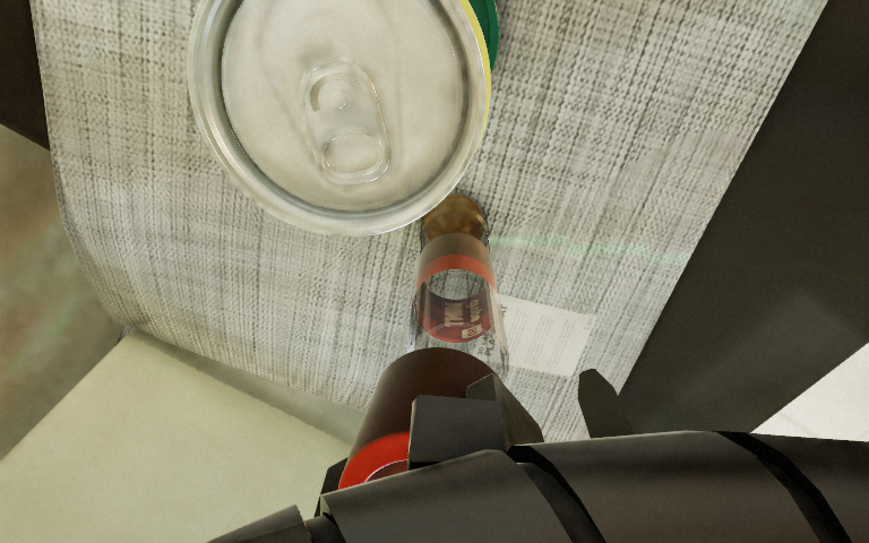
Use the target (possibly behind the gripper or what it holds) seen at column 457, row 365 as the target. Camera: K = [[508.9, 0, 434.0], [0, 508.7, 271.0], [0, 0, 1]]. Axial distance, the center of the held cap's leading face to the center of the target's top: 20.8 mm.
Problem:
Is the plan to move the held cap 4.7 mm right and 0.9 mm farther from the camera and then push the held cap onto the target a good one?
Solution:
No. Tilt the held cap's tail end 5 degrees right and 10 degrees farther from the camera, pivoting on its leading end. Then make that move, and slide it straight on.
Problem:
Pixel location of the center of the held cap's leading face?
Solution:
[441, 409]
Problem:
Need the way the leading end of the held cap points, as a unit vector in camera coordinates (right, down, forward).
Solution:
[0.12, -0.30, 0.95]
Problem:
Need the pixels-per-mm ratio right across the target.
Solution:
3.2
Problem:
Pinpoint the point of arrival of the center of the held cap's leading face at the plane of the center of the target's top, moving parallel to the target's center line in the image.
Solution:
[442, 363]
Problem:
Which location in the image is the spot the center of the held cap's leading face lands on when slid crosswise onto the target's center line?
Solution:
[458, 412]
